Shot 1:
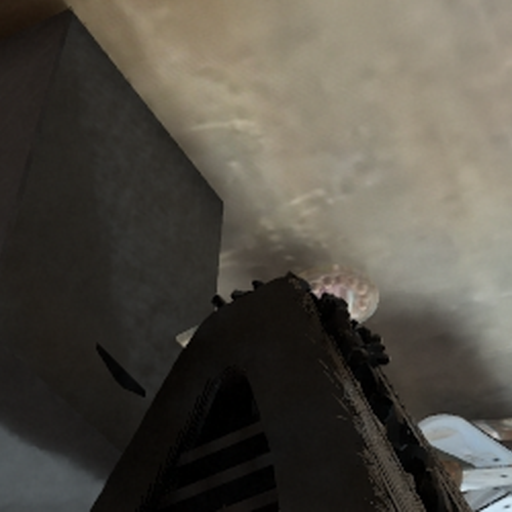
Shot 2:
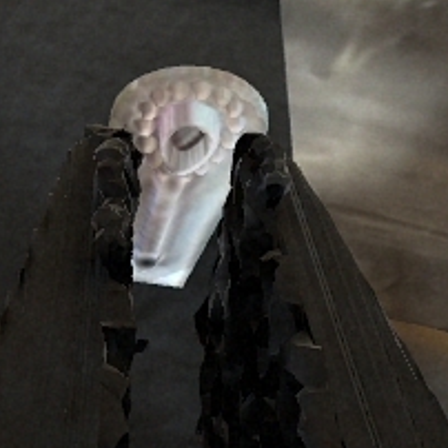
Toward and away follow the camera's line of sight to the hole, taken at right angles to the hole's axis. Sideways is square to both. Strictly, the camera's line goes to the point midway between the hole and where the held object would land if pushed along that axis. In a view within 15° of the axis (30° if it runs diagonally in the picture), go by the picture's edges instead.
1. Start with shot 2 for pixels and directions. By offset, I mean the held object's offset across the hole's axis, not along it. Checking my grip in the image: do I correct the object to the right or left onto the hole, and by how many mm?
Left, 1.4 mm
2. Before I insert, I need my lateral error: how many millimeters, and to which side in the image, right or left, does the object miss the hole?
1.4 mm, right
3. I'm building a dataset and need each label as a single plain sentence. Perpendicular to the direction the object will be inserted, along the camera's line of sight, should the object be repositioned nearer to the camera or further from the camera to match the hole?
It should be repositioned nearer to the camera.
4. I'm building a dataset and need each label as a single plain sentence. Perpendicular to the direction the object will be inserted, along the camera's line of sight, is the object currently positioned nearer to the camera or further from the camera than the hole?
It is positioned further from the camera.
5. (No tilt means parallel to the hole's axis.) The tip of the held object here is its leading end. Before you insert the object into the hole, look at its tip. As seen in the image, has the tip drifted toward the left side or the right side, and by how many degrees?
The right side, 4.3 degrees
